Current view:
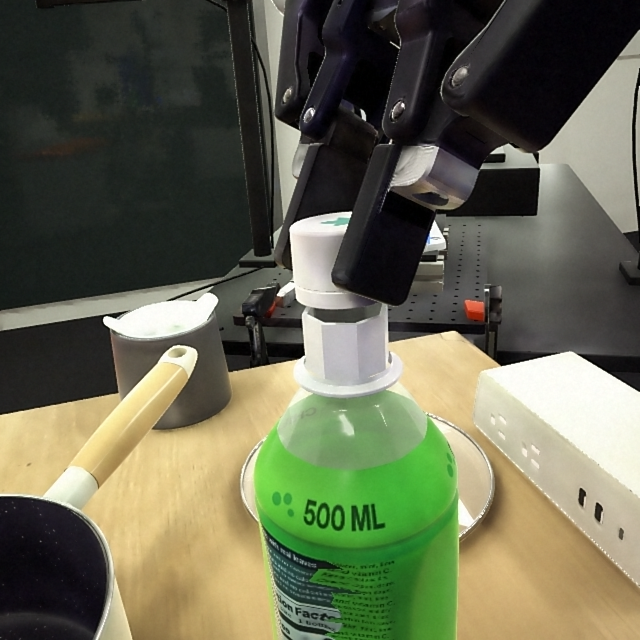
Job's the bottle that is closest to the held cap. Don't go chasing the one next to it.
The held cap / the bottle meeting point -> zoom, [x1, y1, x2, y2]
[250, 150, 440, 340]
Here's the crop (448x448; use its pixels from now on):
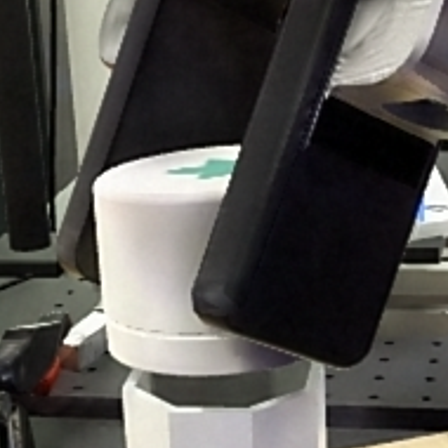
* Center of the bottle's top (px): (223, 374)
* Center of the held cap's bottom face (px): (230, 335)
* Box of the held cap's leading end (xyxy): [110, 300, 353, 376]
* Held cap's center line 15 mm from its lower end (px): (220, 215)
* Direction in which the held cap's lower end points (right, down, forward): [0.10, 0.94, 0.34]
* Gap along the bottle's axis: 3.4 mm
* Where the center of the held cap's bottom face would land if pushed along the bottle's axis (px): (232, 361)
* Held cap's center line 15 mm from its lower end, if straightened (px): (224, 216)
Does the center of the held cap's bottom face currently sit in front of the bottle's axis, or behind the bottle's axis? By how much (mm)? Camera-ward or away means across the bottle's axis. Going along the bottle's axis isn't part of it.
4.0 mm behind
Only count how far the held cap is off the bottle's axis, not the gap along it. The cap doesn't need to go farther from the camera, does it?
No, it doesn't.
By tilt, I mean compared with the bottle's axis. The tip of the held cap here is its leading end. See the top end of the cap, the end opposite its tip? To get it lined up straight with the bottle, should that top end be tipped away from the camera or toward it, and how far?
Toward the camera, 3 degrees.
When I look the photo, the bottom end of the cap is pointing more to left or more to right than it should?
right
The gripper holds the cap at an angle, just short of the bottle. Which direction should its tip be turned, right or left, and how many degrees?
Left, 2 degrees
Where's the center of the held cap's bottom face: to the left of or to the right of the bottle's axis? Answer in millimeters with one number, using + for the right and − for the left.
1.1
